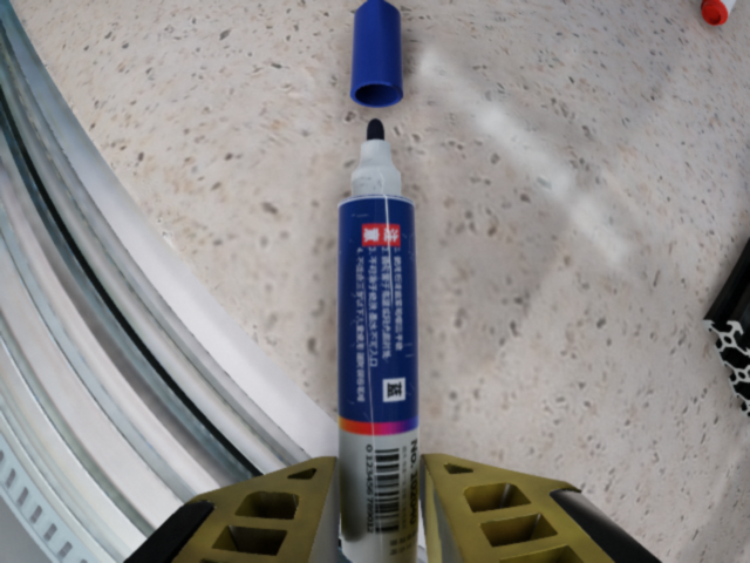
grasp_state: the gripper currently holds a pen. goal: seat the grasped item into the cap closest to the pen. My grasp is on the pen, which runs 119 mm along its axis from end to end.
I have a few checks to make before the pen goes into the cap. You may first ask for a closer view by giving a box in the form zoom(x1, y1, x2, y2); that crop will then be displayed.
zoom(280, 0, 530, 250)
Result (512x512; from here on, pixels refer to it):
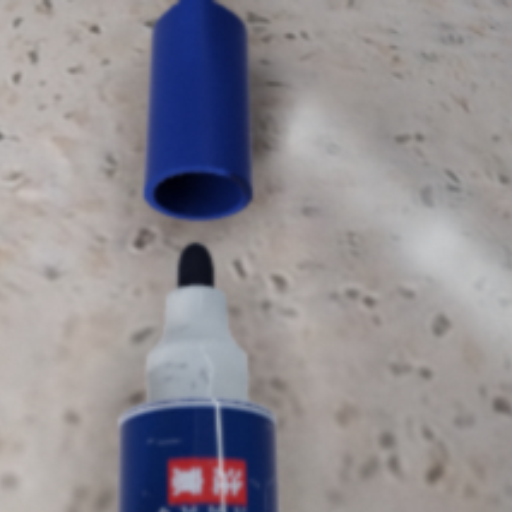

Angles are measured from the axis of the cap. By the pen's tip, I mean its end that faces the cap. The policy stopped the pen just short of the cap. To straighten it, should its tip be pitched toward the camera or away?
Its tip should be pitched toward the camera.

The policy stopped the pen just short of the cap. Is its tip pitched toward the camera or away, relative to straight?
Its tip is pitched away from the camera.

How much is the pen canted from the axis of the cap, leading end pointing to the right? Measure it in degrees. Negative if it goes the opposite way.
-1

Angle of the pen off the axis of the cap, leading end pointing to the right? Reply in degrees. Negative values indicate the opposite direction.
-1

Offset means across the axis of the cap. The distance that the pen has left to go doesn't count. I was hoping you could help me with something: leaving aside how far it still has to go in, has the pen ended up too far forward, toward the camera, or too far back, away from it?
forward

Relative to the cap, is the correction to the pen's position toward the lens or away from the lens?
Away from the lens
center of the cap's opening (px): [198, 195]
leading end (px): [195, 244]
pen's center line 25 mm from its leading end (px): [197, 430]
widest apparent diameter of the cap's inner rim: 88 px
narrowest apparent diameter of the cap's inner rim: 44 px
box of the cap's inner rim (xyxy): [154, 172, 242, 216]
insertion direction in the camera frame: [0.01, -1.00, 0.05]
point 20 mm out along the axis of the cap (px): [197, 322]
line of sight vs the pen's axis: 60°
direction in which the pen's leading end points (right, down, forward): [-0.01, -1.00, 0.10]
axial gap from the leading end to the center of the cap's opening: 12.3 mm
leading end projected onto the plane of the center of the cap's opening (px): [196, 164]
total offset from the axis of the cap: 8.2 mm
